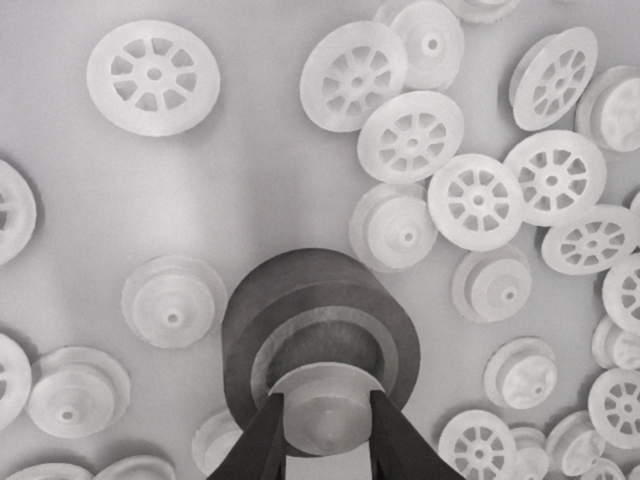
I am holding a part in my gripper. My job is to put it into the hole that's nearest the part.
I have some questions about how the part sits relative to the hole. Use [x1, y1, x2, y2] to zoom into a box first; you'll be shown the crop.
[230, 240, 450, 460]
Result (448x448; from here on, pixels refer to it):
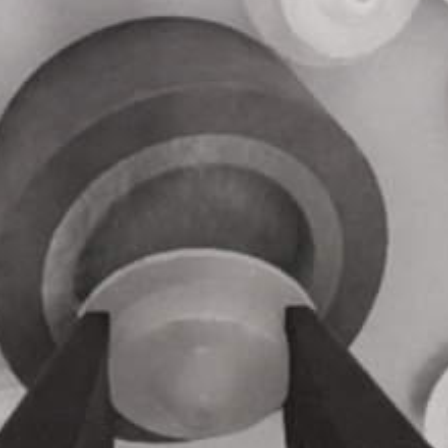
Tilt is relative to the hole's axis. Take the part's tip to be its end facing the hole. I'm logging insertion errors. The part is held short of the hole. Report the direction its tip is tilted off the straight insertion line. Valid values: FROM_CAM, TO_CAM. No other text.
TO_CAM
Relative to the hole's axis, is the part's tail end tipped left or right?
Left
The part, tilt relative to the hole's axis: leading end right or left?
Right
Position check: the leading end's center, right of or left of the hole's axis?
Left
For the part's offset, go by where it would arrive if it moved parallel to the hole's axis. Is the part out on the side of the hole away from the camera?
Yes
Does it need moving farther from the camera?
No.
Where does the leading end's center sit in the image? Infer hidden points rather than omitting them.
(196, 328)
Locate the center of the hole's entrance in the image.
(197, 275)
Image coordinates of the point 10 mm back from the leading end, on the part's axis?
(199, 403)
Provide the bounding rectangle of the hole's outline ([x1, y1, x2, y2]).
[72, 162, 314, 380]
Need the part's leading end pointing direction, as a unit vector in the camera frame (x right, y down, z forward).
[-0.02, -0.52, 0.85]
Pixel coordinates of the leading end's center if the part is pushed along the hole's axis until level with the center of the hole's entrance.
(182, 290)
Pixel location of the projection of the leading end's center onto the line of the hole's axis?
(213, 313)
